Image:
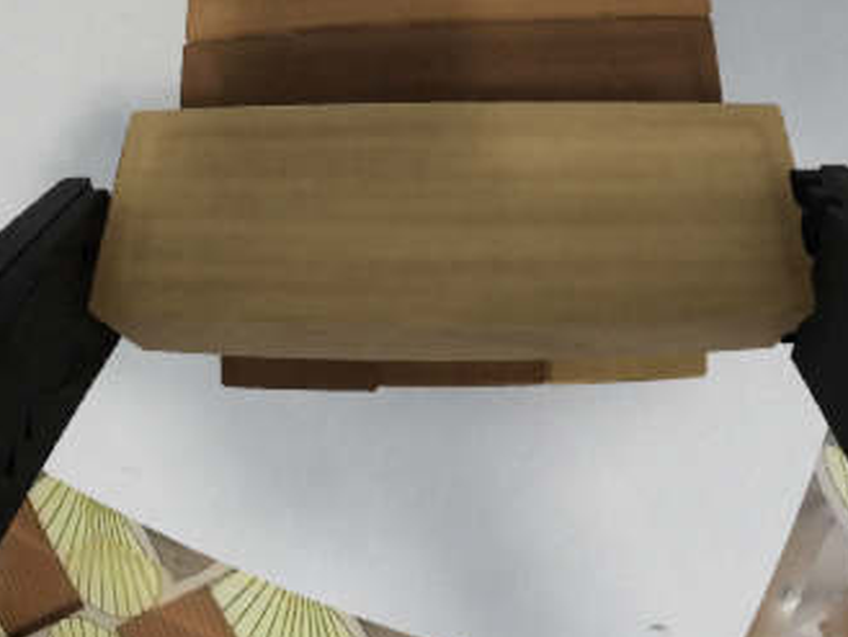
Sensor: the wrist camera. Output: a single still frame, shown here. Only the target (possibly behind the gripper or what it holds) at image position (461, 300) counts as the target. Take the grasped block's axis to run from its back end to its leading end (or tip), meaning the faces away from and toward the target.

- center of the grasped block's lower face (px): (455, 259)
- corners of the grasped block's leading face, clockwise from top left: (172, 169), (742, 164), (775, 349), (140, 351)
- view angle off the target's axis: 2 deg
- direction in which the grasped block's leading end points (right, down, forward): [0.03, 0.48, 0.88]
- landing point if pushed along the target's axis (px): (460, 265)
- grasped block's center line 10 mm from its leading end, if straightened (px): (452, 254)
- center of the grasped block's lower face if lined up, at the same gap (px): (457, 303)
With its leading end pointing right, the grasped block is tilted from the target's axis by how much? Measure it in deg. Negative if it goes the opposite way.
-1
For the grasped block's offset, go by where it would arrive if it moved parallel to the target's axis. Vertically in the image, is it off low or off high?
High
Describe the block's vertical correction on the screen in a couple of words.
Move it down
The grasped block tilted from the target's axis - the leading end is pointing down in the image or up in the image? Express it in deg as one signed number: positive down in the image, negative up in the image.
20
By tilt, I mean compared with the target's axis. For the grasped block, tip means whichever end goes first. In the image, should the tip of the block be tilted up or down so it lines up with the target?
up
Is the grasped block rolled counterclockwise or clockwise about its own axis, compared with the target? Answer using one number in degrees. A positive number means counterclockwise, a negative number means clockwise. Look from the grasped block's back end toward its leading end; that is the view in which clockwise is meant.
-1
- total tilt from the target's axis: 20 deg
